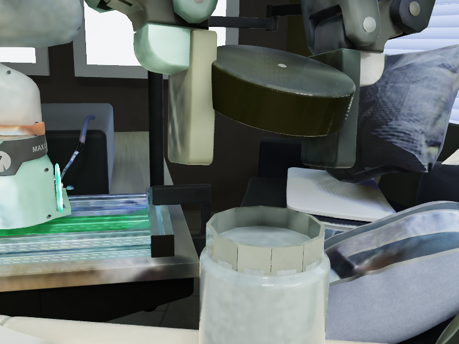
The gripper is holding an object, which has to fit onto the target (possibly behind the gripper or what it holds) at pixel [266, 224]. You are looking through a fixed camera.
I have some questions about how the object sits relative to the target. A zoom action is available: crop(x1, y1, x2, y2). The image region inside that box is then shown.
crop(100, 50, 380, 330)
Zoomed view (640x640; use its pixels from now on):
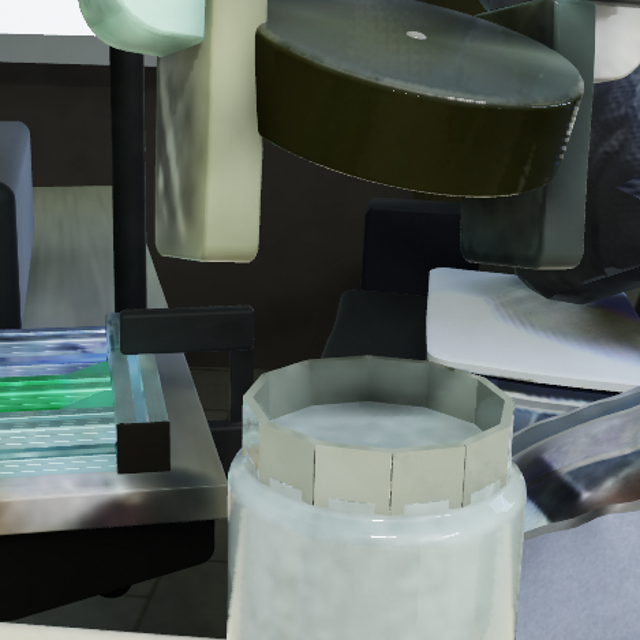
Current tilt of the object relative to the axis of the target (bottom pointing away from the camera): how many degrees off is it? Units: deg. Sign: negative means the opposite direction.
11.5
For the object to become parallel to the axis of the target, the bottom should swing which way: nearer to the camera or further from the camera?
nearer
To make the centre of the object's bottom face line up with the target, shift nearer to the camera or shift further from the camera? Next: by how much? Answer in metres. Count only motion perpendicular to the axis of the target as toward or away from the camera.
further, 0.0007 m
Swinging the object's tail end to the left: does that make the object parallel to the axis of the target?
yes
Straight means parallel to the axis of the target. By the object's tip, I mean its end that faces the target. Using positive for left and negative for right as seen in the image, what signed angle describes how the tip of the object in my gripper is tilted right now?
10.8°
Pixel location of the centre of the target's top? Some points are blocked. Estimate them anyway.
[379, 398]
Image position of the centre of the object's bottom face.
[393, 126]
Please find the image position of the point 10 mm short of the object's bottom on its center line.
[411, 54]
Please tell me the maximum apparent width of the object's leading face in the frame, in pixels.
336 px
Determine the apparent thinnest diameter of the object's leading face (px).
106 px
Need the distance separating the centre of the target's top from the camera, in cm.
16.2 cm
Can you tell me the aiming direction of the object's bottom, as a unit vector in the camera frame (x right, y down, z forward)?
[-0.19, 0.87, 0.45]
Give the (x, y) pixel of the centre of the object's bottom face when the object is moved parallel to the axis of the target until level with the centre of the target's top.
[382, 400]
